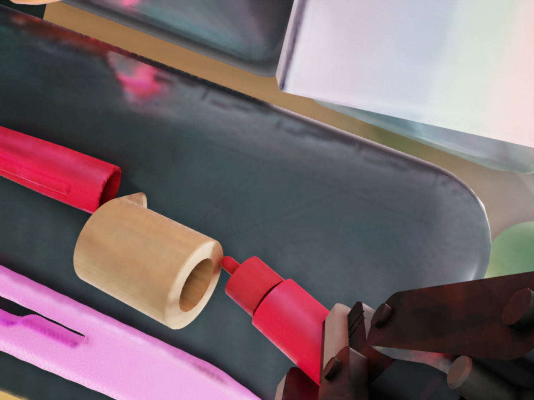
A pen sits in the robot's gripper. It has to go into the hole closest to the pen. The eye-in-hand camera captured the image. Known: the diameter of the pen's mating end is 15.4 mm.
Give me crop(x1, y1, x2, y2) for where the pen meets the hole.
crop(90, 100, 390, 400)
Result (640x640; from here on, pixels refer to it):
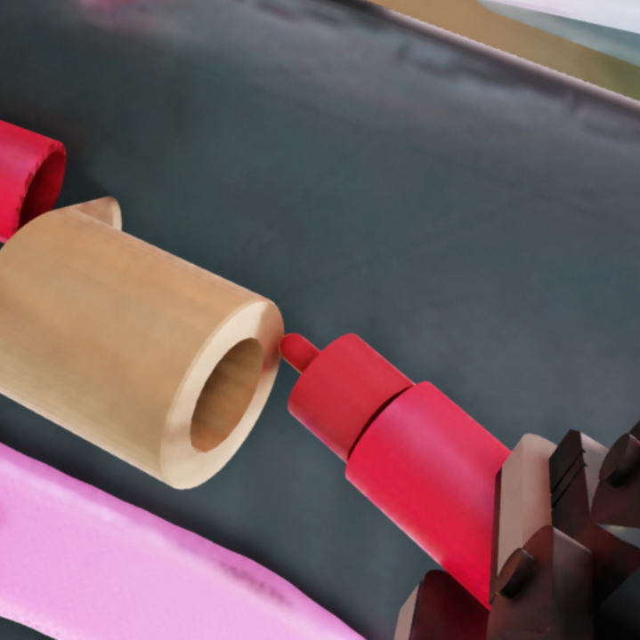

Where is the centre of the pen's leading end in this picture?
(283, 338)

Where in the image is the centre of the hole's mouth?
(228, 395)

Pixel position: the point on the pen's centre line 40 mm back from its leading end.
(480, 512)

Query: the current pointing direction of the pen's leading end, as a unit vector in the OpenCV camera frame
[-0.72, -0.57, 0.39]

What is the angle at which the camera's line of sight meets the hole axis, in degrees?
67°

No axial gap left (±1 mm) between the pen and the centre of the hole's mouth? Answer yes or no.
Yes

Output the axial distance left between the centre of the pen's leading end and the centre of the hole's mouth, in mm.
0.6 mm

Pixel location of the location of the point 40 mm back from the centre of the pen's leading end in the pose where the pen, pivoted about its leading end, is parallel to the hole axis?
(519, 450)

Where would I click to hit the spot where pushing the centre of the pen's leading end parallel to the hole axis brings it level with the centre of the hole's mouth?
(279, 336)

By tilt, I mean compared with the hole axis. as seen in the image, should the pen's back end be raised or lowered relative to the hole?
it should be raised.

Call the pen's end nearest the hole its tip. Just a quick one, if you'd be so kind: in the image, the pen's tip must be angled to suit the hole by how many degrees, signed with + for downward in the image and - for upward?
+15°

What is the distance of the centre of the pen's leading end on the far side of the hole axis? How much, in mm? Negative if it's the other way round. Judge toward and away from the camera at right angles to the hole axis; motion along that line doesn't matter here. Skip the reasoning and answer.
7.9

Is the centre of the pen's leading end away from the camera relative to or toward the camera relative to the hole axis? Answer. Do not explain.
Away
